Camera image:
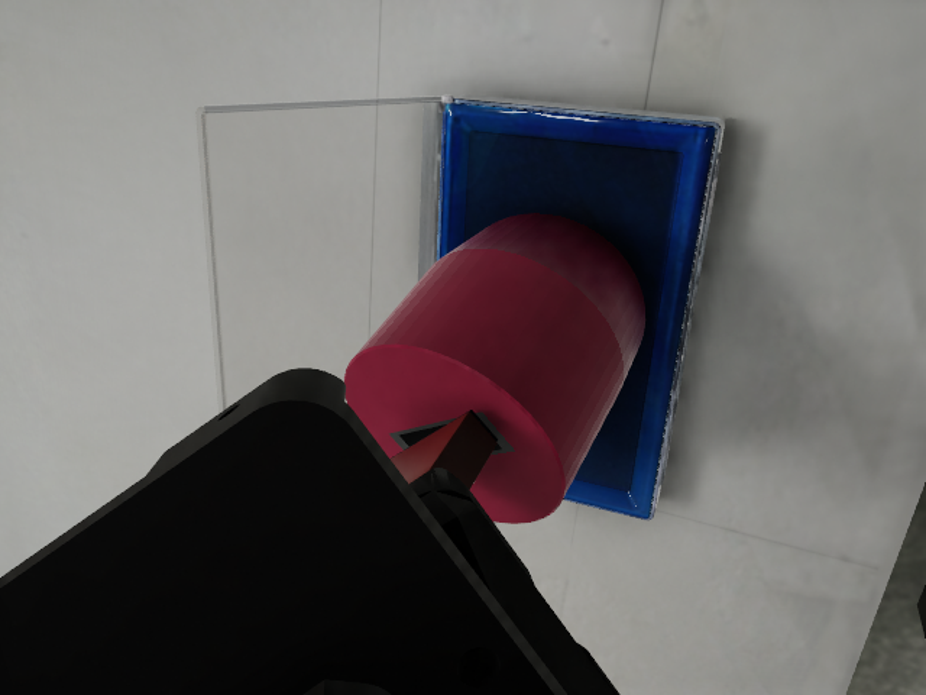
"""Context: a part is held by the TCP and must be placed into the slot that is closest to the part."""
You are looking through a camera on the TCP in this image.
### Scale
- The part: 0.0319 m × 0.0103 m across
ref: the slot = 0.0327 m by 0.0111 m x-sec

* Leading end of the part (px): (442, 449)
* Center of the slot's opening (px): (447, 441)
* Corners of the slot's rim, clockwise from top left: (398, 435), (475, 417), (502, 449), (423, 462)
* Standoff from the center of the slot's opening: 6.9 mm
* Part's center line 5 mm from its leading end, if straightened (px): (432, 463)
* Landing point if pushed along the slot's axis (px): (455, 429)
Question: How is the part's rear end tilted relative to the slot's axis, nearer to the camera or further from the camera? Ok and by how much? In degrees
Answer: Nearer, 15.5°
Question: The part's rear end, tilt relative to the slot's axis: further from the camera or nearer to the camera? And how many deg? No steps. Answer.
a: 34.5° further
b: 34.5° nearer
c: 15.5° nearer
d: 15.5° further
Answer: c
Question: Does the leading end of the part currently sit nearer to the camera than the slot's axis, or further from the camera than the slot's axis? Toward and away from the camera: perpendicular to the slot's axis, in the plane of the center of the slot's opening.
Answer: Nearer
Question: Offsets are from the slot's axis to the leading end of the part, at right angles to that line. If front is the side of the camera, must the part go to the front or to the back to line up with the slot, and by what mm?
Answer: To the back, 7.5 mm.
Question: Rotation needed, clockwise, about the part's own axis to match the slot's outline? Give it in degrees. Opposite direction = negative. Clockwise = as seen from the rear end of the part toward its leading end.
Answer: 7.1
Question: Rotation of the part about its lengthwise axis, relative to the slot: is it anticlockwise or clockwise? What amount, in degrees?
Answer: Anticlockwise, 7.1°
